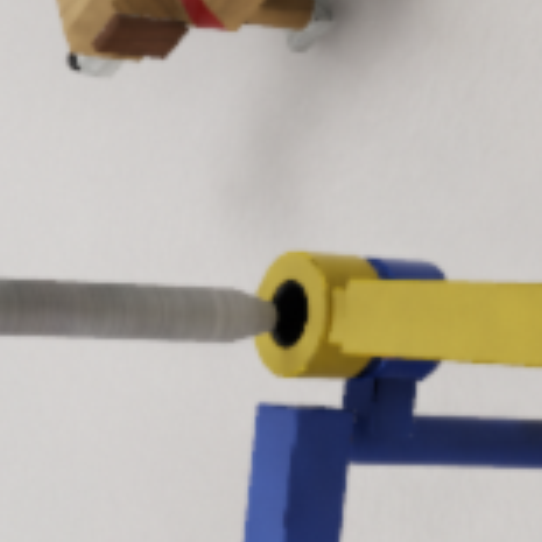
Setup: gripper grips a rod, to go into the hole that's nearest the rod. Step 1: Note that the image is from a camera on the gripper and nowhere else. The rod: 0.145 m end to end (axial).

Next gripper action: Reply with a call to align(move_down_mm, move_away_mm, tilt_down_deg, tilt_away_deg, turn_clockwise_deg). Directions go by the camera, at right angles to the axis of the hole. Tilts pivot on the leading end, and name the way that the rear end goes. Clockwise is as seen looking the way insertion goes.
align(-0.4, 1.6, -1, -1, 0)
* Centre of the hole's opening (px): x=287, y=314
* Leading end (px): x=268, y=317
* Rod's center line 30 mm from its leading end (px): x=25, y=307
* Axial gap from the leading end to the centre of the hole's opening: 3.6 mm
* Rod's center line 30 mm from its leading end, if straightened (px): x=29, y=304
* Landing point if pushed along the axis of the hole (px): x=295, y=318
